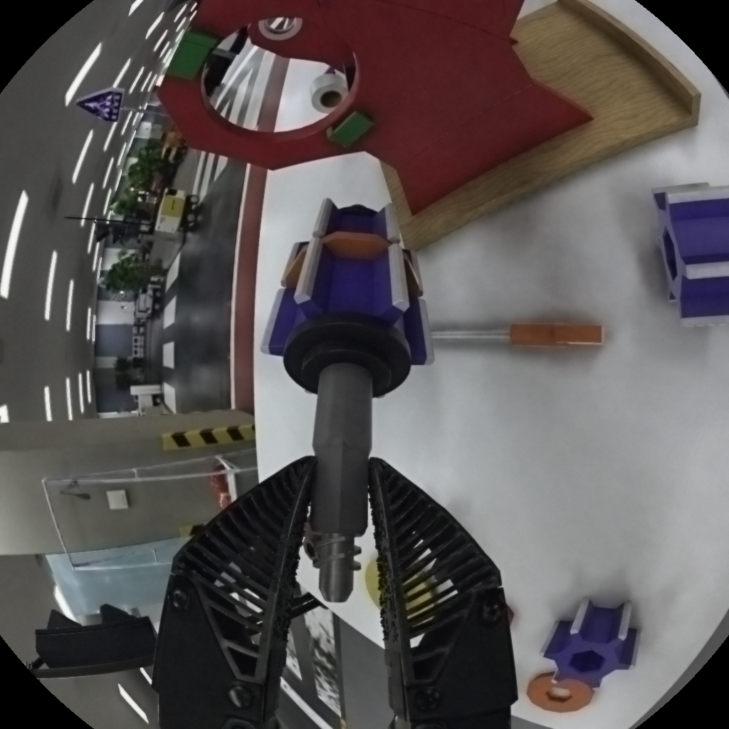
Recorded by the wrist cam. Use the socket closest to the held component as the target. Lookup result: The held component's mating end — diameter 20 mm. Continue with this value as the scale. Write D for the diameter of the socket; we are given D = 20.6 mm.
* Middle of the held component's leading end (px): [357, 215]
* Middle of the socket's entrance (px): [331, 99]
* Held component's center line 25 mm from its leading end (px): [356, 231]
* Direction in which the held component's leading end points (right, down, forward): [0.02, -0.80, 0.60]
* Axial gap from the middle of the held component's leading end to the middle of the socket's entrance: 160 mm
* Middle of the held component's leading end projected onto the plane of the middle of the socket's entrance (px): [330, 98]
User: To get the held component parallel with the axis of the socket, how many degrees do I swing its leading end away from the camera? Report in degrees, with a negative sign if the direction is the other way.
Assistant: -29
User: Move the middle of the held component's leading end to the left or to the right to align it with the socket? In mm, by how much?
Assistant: 0 mm
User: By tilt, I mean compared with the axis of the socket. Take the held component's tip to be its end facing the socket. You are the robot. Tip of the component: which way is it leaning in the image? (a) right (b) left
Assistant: a
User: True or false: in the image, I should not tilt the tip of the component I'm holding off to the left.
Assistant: False
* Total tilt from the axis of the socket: 29 degrees
